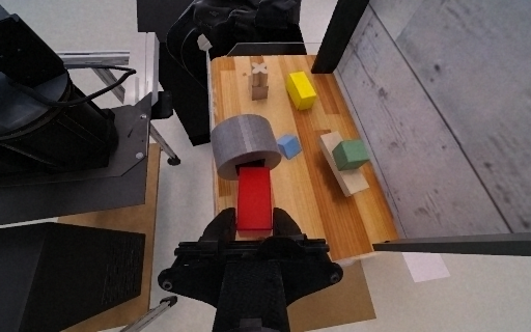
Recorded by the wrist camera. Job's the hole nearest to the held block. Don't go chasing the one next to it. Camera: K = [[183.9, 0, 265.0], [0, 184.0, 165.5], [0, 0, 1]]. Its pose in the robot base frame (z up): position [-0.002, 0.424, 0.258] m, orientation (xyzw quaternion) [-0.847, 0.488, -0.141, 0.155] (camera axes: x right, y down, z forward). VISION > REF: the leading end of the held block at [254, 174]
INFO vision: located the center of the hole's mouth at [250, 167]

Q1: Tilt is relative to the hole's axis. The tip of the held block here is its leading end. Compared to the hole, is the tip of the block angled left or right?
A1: Right.
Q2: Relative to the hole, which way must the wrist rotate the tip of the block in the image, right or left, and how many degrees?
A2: Left, 14 degrees
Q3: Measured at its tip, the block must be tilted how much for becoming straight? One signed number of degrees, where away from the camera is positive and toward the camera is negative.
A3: -10°
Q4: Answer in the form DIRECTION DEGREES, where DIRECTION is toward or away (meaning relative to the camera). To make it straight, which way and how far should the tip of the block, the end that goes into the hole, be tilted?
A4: toward 10
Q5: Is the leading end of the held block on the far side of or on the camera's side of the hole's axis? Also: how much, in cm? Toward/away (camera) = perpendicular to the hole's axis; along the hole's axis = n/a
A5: Unclear from this view: probably between 0.60 cm to the camera's side and 0.60 cm to the far side. I'd look again from closer, or from another side.
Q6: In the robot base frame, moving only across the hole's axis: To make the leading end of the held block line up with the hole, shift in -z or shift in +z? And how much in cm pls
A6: Hard to tell from this view: probably between 0.20 cm +z and 1.40 cm +z. I'd look again from closer, or from another side.
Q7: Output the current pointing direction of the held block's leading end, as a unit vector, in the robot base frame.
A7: [0.86, 0.50, -0.14]
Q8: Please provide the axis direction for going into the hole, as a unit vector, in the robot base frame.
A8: [0.70, 0.71, 0.00]
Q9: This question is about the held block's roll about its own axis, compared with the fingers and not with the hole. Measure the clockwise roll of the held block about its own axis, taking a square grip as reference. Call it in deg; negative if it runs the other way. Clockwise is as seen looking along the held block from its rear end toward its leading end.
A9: 0
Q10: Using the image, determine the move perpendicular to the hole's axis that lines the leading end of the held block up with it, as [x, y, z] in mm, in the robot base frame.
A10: [-1.9, 1.9, 3.4]
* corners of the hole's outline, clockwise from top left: [235, 165], [265, 158], [263, 169], [237, 176]
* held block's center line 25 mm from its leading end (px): [254, 196]
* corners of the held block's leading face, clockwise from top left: [239, 166], [269, 166], [267, 180], [241, 180]
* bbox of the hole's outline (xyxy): [235, 158, 265, 176]
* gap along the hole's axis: 0.69 cm
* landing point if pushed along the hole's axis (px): [253, 168]
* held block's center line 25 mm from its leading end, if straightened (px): [261, 196]
